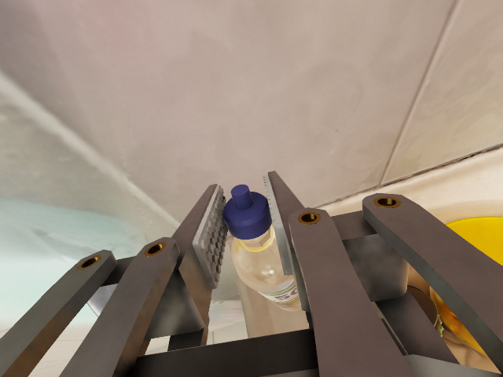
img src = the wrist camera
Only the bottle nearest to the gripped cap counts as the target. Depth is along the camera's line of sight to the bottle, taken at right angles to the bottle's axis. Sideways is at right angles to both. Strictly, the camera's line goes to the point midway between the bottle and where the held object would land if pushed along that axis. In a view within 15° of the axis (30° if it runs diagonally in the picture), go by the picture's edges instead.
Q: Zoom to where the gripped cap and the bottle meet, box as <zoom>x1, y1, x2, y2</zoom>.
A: <zoom>190, 170, 290, 270</zoom>
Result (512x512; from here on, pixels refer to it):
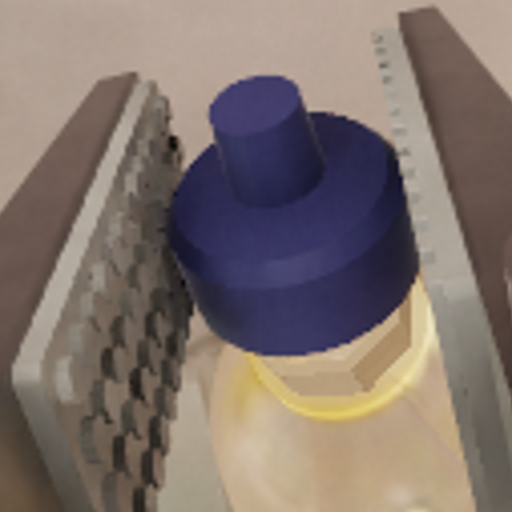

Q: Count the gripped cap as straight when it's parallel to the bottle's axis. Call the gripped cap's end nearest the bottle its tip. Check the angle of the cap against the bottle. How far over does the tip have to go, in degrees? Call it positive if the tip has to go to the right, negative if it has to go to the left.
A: +9°

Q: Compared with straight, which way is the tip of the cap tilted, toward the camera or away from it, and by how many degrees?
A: Toward the camera, 13°

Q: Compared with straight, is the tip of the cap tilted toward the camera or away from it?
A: The tip is tilted 13° toward the camera.

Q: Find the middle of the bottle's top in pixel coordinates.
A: (319, 294)

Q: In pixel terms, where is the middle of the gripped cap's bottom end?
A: (306, 261)

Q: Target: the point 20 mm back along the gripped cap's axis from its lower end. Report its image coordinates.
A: (259, 119)

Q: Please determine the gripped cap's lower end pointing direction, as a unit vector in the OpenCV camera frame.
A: [0.22, 0.78, 0.59]

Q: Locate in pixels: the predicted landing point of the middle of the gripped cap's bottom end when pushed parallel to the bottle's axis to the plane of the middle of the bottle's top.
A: (323, 289)

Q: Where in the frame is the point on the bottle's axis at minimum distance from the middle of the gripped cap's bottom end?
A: (302, 267)
